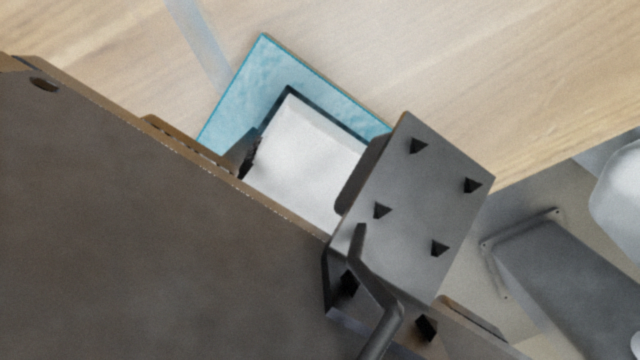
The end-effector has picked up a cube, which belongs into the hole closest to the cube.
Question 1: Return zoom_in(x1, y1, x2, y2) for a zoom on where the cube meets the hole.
zoom_in(150, 0, 480, 330)
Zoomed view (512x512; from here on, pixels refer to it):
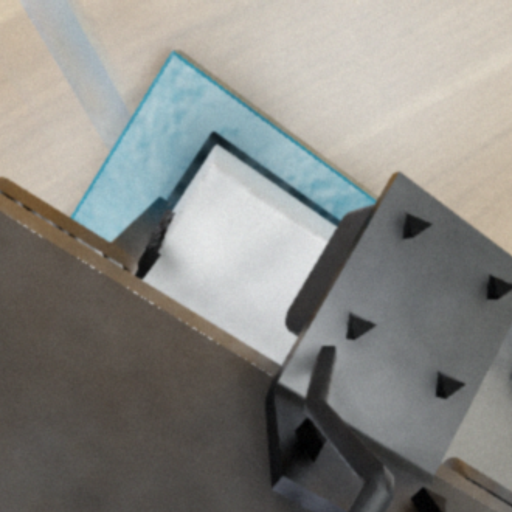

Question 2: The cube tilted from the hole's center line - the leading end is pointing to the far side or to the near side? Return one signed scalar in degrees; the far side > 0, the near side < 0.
+4

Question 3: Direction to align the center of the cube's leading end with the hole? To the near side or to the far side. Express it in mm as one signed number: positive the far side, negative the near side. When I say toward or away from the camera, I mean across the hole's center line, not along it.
-0.2

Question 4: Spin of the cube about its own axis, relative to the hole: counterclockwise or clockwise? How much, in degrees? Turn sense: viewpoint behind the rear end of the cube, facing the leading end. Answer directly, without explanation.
1° counterclockwise
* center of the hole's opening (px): (237, 256)
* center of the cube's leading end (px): (240, 264)
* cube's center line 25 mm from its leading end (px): (242, 285)
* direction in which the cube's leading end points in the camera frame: [-0.07, -0.30, 0.95]
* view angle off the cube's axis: 16°
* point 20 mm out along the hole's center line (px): (237, 274)
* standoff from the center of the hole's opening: 8.8 mm
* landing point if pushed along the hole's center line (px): (240, 256)
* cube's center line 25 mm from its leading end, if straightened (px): (241, 290)
